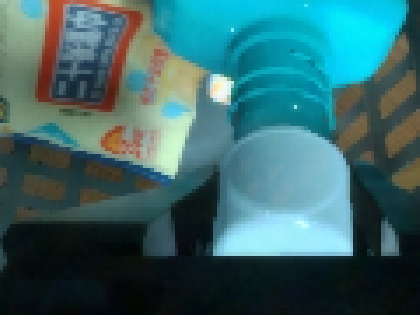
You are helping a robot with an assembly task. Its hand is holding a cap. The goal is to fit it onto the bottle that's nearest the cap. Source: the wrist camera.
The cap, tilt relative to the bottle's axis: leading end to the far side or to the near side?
Far side

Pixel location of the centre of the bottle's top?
(282, 139)

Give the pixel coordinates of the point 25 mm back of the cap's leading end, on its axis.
(283, 241)

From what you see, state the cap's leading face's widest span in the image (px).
113 px

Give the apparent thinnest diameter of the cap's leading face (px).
80 px

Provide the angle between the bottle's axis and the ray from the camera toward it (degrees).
54 degrees

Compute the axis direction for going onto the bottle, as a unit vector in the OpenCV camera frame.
[-0.03, -0.87, 0.49]

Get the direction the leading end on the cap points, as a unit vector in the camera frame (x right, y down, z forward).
[-0.01, -0.75, 0.66]

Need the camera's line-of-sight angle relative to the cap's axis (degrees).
45 degrees

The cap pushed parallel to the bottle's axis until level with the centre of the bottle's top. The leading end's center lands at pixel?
(282, 145)

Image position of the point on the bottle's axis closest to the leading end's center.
(282, 163)

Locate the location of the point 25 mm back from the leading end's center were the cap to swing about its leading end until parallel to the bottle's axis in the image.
(285, 252)
